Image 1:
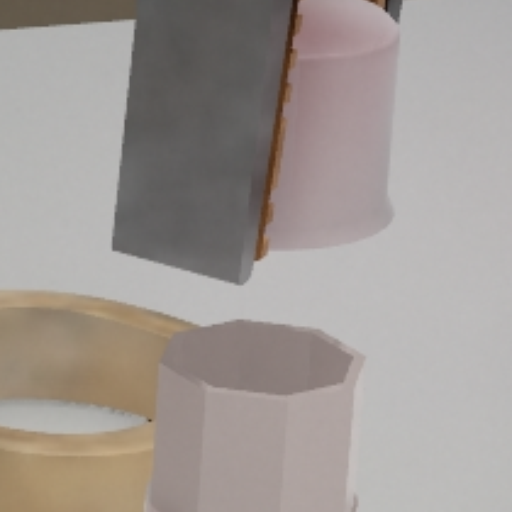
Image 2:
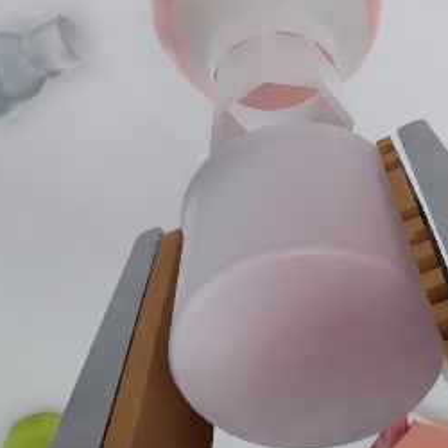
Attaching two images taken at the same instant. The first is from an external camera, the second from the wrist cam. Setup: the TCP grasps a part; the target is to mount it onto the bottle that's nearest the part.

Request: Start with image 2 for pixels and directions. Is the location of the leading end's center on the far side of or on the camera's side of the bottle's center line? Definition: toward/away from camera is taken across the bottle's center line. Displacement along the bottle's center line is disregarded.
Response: far side
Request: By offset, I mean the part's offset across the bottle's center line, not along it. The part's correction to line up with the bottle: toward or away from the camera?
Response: Toward
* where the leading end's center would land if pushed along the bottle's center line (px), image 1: (245, 356)
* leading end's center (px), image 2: (296, 222)
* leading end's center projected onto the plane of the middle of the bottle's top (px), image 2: (287, 149)
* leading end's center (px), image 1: (256, 202)
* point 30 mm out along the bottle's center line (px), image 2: (294, 269)
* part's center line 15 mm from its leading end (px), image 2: (304, 306)
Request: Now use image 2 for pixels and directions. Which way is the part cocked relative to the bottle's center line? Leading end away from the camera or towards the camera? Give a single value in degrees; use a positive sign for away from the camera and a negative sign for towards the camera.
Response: 0
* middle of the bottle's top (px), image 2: (281, 140)
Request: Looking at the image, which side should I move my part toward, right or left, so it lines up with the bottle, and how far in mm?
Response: Left, 1 mm
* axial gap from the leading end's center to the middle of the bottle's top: 1.9 cm
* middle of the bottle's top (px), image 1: (262, 359)
